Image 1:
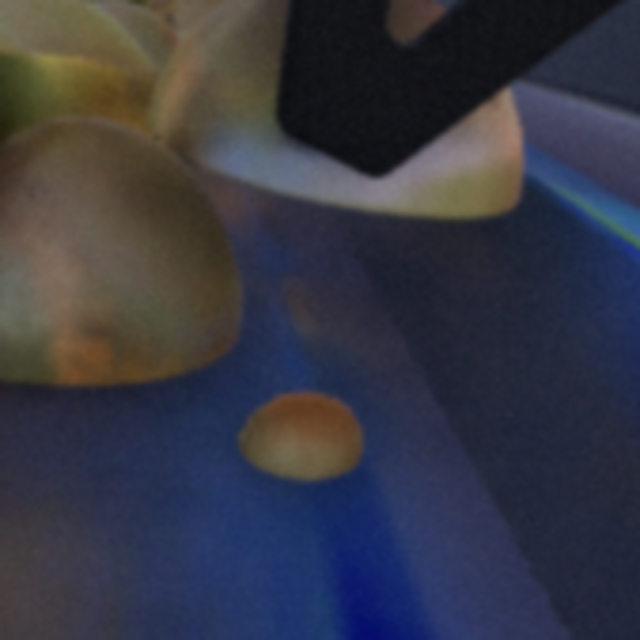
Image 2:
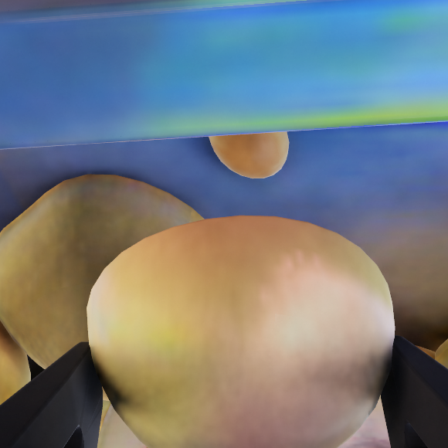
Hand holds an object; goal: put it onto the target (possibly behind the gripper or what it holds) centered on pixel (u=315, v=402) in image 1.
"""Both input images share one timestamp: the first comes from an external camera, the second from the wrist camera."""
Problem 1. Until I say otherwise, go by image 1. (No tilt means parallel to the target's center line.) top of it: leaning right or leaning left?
left
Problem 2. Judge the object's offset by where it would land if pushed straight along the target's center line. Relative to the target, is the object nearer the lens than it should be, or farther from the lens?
Farther
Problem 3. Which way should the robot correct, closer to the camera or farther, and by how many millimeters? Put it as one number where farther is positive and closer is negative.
-1.8 mm
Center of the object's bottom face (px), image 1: [332, 155]
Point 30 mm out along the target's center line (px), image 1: [369, 237]
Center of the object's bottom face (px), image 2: [240, 320]
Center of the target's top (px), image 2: [249, 157]
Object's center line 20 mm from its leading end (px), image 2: [245, 426]
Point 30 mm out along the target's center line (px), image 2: [258, 248]
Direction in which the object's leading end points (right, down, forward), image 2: [0.00, -0.63, 0.77]
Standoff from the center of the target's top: 40.0 mm
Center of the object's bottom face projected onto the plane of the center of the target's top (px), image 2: [233, 185]
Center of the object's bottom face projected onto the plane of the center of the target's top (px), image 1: [265, 381]
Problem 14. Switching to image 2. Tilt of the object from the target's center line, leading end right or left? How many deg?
0°
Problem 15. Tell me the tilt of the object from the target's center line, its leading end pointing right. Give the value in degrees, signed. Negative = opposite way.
0
